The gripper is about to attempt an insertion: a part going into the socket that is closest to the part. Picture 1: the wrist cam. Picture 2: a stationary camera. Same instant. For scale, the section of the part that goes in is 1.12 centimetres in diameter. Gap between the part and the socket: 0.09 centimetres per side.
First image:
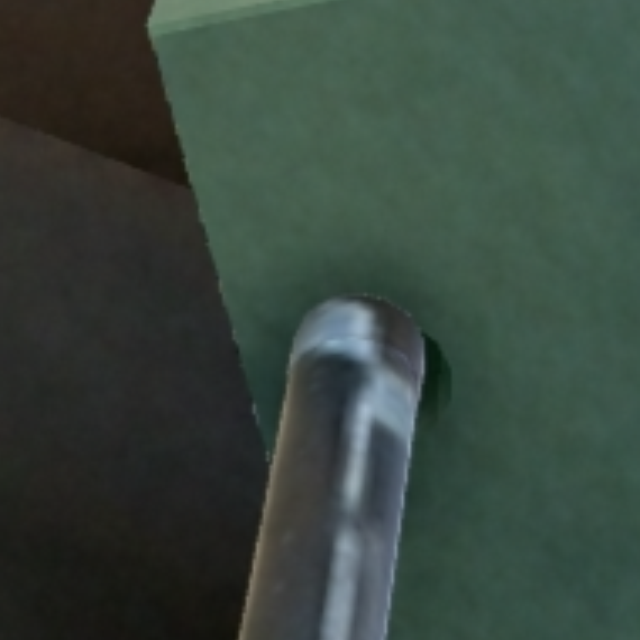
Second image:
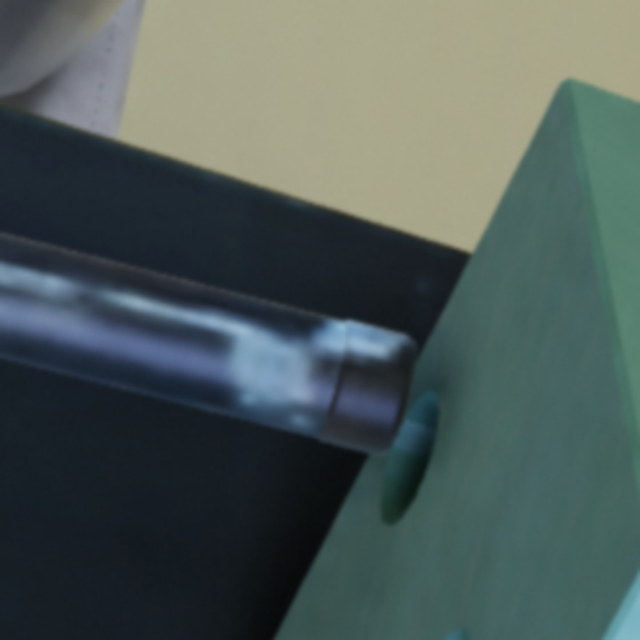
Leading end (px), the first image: (360, 343)
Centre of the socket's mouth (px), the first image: (377, 383)
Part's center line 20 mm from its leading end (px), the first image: (337, 489)
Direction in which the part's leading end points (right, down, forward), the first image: [0.12, -0.60, 0.79]
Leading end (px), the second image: (401, 397)
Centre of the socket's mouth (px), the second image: (409, 458)
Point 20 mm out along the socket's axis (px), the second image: (205, 390)
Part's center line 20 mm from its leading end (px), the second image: (185, 342)
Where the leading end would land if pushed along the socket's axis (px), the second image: (435, 408)
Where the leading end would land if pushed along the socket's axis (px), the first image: (362, 325)

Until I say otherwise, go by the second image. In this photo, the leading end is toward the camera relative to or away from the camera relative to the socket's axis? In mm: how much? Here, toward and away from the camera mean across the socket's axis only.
Toward, 2.8 mm

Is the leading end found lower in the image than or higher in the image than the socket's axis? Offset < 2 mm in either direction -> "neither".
Higher

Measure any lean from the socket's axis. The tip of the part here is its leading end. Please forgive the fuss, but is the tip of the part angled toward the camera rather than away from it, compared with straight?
Yes

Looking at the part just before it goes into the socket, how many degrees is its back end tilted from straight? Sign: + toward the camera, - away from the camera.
-7.2°

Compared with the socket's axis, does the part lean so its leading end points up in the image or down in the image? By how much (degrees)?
Up, 4.2°

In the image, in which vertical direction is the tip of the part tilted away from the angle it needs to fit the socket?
Up
